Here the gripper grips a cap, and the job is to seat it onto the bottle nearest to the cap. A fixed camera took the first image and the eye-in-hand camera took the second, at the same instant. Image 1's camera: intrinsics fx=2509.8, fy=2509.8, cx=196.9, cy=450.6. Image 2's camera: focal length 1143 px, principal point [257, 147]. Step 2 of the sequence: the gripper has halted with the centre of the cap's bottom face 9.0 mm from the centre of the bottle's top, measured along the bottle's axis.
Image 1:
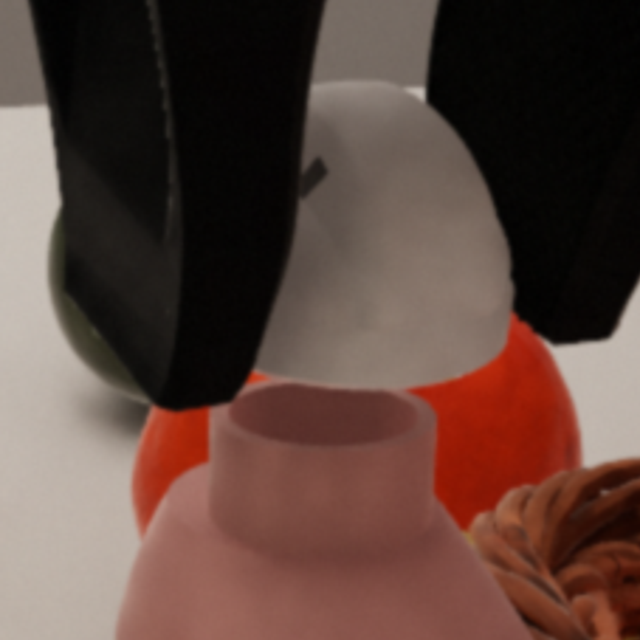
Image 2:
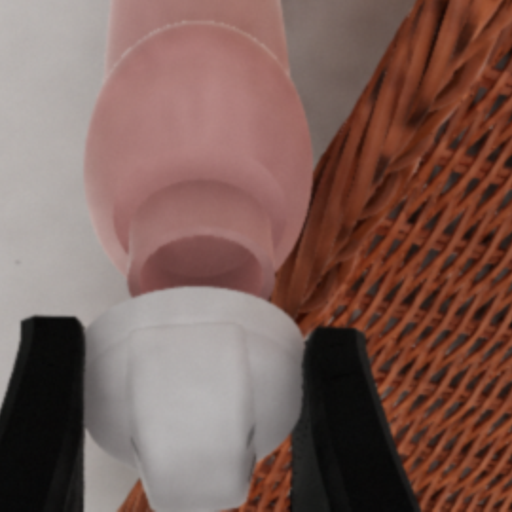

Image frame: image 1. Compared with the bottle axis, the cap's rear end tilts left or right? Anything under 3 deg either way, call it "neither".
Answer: right
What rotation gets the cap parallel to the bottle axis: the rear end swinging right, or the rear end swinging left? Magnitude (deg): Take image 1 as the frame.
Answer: left, 5 deg
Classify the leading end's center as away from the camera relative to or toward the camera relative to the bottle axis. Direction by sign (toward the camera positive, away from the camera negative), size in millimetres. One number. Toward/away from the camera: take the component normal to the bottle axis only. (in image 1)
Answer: +3.6
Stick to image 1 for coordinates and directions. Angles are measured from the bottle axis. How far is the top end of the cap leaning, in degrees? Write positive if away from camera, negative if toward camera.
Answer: -5°
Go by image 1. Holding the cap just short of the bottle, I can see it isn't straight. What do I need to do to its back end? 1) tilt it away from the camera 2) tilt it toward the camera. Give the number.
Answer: 1
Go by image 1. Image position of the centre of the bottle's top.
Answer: [322, 412]
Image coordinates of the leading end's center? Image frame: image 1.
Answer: [332, 323]
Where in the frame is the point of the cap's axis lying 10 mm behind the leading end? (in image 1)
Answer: [346, 207]
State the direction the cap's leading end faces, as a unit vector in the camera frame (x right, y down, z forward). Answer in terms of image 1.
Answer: [-0.08, 0.90, 0.43]
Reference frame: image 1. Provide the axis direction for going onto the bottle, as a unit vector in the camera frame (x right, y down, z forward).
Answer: [-0.01, 0.94, 0.35]
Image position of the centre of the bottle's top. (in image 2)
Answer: [201, 281]
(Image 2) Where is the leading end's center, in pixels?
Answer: [190, 352]
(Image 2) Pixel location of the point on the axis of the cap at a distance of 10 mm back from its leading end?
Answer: [193, 423]
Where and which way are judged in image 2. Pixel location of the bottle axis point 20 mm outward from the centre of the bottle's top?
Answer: [203, 406]
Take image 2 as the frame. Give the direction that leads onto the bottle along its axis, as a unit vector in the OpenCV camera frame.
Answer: [-0.05, -0.62, 0.78]
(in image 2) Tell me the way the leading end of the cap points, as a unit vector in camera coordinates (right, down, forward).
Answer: [-0.07, -0.70, 0.71]
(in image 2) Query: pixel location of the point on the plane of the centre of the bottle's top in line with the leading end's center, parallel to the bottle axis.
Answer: [190, 299]
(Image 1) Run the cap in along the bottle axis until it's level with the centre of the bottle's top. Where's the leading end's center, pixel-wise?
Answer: [329, 427]
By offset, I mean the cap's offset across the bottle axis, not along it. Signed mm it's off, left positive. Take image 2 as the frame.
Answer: 1.5 mm
